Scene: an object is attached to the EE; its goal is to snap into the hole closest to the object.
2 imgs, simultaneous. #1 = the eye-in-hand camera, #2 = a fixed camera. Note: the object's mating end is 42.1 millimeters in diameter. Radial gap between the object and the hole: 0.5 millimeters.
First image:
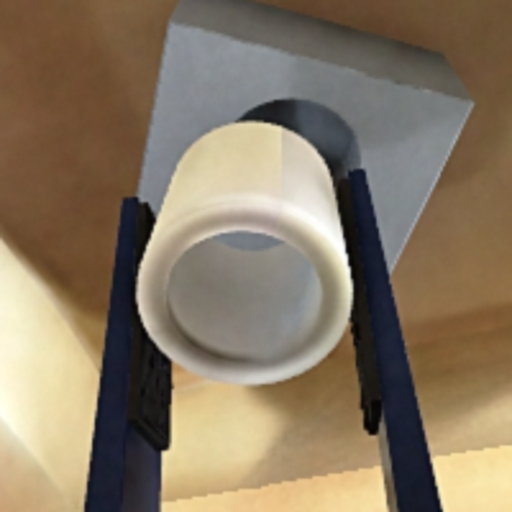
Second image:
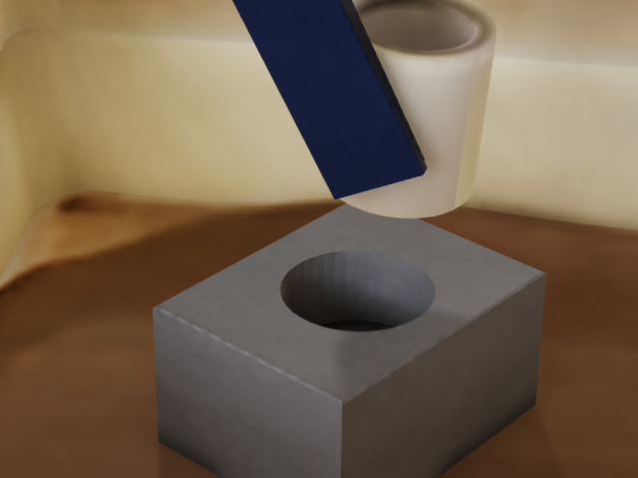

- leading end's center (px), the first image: (251,199)
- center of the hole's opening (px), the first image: (288,166)
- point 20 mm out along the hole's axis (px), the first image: (289,199)
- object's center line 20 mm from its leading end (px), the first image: (248,235)
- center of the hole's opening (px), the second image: (357,289)
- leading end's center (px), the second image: (397,179)
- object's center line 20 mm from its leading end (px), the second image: (405,115)
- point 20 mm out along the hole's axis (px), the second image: (359,227)
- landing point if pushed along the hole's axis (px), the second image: (393,278)
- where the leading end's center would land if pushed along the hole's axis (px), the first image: (255,146)
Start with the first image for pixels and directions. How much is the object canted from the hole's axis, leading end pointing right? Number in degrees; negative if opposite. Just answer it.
-0.2
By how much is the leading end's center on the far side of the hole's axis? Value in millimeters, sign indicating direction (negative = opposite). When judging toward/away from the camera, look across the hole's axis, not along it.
-6
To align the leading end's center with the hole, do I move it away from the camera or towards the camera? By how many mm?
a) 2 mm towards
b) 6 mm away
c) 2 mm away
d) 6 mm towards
b
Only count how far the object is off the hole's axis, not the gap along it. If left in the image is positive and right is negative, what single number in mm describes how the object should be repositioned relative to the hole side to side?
-10 mm
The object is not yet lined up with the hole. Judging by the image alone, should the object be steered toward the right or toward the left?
Toward the right
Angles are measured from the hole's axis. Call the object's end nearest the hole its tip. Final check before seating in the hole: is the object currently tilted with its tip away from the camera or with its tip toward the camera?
It is tilted with its tip 4.9° away from the camera.
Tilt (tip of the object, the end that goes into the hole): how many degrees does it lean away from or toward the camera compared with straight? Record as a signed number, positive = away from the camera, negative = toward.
4.9°
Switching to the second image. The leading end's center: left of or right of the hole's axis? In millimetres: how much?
10 mm right
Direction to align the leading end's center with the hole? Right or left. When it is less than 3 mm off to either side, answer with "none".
left
